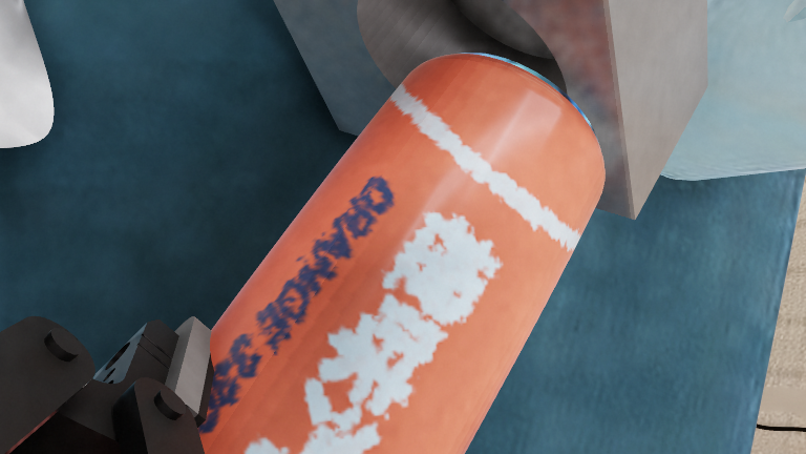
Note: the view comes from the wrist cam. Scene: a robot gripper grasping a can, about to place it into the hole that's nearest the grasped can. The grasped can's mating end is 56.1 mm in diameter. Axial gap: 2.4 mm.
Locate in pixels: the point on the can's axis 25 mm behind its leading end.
x=459, y=204

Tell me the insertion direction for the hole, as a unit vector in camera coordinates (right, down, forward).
[0.52, -0.76, 0.38]

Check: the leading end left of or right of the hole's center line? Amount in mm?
19 mm right

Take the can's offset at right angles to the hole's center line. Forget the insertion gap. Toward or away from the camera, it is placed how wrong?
Too far away from the camera

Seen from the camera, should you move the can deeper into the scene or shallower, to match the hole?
Shallower

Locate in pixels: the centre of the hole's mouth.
x=458, y=64

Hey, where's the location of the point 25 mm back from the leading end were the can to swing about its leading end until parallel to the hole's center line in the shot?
x=458, y=205

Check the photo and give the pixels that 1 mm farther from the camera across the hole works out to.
2.4

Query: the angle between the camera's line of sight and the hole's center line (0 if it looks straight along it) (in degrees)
56.6

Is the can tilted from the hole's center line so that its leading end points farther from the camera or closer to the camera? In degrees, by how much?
2.3° farther

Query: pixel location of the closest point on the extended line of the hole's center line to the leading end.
x=453, y=71

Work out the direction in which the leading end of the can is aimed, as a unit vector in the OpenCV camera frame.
[0.51, -0.75, 0.42]

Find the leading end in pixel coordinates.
x=508, y=128

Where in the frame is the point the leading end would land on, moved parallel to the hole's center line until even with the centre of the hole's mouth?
x=513, y=121
